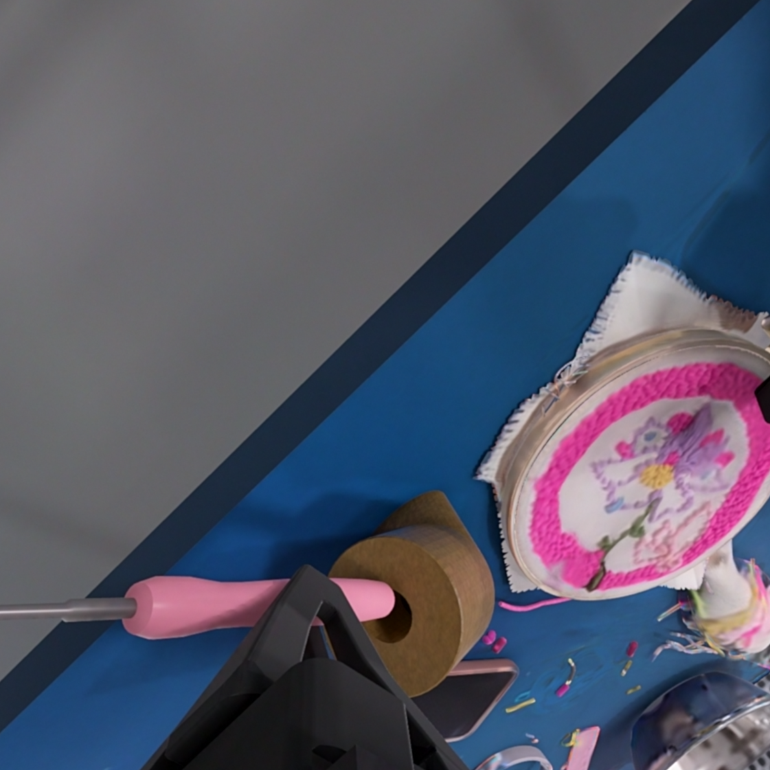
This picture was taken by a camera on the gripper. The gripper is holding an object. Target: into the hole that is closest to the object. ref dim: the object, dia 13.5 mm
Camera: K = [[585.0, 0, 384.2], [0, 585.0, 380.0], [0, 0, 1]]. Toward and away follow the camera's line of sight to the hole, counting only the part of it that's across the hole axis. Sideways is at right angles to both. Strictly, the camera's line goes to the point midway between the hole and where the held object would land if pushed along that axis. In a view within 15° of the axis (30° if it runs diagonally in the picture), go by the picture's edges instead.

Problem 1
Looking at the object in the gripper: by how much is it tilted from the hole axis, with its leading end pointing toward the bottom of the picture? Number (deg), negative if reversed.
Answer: +13
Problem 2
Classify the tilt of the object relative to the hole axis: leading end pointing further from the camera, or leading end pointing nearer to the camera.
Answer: Nearer
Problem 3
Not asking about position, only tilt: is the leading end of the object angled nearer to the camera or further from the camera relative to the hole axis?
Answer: Nearer
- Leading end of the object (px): (381, 599)
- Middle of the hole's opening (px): (387, 615)
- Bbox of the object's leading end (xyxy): [367, 581, 396, 617]
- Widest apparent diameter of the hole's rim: 56 px
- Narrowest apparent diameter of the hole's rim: 47 px
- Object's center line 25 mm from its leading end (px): (339, 600)
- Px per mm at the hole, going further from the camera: 2.6
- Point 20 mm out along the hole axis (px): (363, 630)
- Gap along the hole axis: 3.2 mm
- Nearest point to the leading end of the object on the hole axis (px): (384, 617)
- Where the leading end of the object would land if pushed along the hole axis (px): (385, 597)
